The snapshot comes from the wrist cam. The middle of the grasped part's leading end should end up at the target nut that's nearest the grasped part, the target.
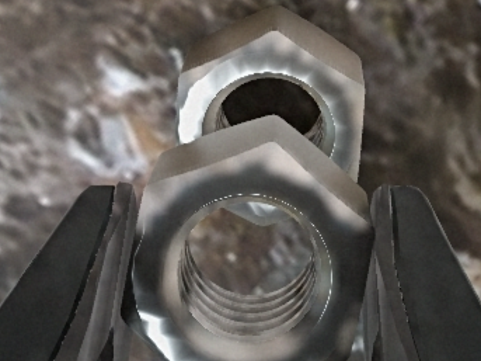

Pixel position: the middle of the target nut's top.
(268,134)
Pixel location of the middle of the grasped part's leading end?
(252,228)
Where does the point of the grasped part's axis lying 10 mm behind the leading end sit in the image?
(248,268)
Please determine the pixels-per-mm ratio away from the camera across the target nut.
7.3
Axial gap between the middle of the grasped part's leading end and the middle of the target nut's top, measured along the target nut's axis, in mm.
13.6 mm
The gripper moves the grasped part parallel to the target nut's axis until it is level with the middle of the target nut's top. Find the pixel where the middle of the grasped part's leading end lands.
(258,168)
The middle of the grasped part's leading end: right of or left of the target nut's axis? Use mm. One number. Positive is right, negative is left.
-0.8
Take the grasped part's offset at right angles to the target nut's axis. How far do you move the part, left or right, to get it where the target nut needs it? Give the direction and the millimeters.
0.8 mm right
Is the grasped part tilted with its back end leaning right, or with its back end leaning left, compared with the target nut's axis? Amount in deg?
0°
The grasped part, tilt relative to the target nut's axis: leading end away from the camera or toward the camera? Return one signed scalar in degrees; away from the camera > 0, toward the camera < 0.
10
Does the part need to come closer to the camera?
Yes.
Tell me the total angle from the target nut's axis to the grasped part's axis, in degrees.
10°
